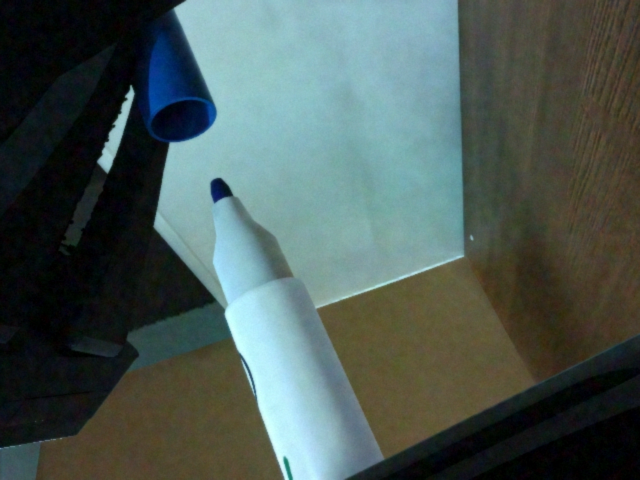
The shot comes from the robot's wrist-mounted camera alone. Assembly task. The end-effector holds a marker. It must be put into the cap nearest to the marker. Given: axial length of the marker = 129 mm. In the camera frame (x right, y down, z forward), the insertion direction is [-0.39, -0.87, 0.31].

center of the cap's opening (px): (182, 120)
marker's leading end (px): (215, 179)
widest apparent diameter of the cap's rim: 63 px
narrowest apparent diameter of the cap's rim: 37 px
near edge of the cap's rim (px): (175, 102)
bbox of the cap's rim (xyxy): [151, 99, 213, 140]
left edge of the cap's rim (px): (152, 130)
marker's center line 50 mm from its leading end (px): (313, 417)
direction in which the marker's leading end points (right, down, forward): [-0.40, -0.84, 0.38]
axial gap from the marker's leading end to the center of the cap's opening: 16.8 mm
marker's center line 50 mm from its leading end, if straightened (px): (309, 420)
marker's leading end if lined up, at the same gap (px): (207, 186)
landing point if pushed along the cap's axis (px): (189, 113)
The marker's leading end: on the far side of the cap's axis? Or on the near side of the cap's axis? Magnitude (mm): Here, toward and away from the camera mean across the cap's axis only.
near side, 1.8 mm
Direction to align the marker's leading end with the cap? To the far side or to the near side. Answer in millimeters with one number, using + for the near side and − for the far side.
-1.8
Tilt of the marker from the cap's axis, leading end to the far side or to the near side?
far side
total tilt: 5 degrees
